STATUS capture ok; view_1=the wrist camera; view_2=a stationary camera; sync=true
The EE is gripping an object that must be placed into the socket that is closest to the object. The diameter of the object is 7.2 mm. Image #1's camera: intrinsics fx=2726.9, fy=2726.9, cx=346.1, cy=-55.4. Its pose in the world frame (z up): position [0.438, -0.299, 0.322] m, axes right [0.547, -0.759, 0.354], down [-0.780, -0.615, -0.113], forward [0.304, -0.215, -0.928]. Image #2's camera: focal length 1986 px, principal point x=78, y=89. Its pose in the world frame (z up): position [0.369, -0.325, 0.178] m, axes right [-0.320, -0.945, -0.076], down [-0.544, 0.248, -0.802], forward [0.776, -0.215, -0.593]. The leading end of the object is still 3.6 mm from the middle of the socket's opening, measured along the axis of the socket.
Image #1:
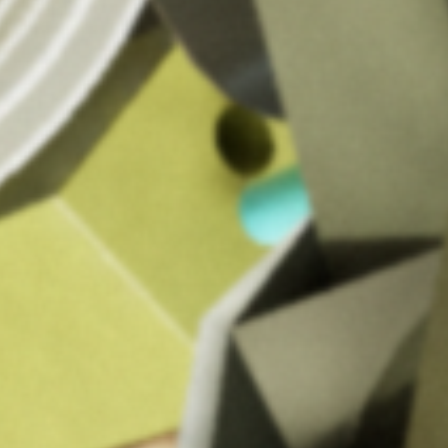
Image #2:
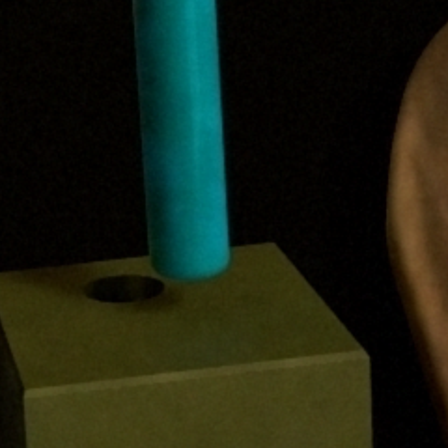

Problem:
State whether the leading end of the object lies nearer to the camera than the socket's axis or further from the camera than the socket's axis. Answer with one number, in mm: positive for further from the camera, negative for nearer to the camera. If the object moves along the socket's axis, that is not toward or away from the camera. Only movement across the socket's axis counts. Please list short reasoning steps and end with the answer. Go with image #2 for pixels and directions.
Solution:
Image #2: leading end at x=190, y=271, socket at x=123, y=288
Image #1: leading end at x=262, y=213, socket at x=244, y=140
Let g be the gap along the axis, d the offset away from image #2's camera, and s the offset to the right in image #2
s ≈ 6.2 mm
In image #2 it looks 1.2 mm out along the axis: 0.94 g + 0.33 d - 0.01 s = 1.2
In image #1 it looks -1.3 mm out along the axis: 0.65 g + 0.74 d + 0.18 s = -1.3
Solving: g = 3.6 mm, d = -6.4 mm
Answer: -6.4
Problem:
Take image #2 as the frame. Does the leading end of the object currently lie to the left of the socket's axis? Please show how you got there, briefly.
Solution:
Leading end at x=190, y=271, socket at x=123, y=288
Gap along the axis ≈ 3.6 mm
Pushed straight in, it lands at x=192, y=308
Its miss has a component of 67.1 px to the right
Scale that way ≈ 10.78 px/mm
Offset = 67.1 / 10.78 = 6.2 mm
Answer: no
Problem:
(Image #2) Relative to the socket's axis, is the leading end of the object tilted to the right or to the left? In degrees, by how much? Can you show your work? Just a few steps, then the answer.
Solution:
Leading end at x=190, y=271
10 mm back along its center line: x=183, y=166
If it were straight, that would be at x=184, y=165
The difference has a component of 1.1 px to the left
At about 11.18 px/mm, that's 1.1 / 11.18 = 0.1 mm
Its tail end leans asin(0.1 / 10) = 1° that way, so its leading end points to the right
Answer: right, 1°
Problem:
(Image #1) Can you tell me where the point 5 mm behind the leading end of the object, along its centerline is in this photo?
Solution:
x=290, y=202
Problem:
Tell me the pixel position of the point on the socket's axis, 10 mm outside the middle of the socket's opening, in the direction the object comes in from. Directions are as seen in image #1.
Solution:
x=303, y=115
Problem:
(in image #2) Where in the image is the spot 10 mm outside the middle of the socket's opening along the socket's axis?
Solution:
x=117, y=187
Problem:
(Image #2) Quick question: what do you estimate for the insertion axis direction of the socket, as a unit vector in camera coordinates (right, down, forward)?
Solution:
[0.06, 0.97, 0.24]
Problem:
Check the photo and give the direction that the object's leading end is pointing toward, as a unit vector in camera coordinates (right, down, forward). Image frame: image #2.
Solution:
[0.07, 0.96, 0.26]
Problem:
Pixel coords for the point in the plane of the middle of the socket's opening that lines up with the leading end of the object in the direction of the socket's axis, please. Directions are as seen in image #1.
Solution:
x=240, y=221
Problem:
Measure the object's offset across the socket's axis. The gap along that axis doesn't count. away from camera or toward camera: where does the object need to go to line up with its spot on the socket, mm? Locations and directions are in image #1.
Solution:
away from camera, 4.6 mm
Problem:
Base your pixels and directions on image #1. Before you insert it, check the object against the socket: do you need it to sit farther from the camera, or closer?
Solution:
Farther
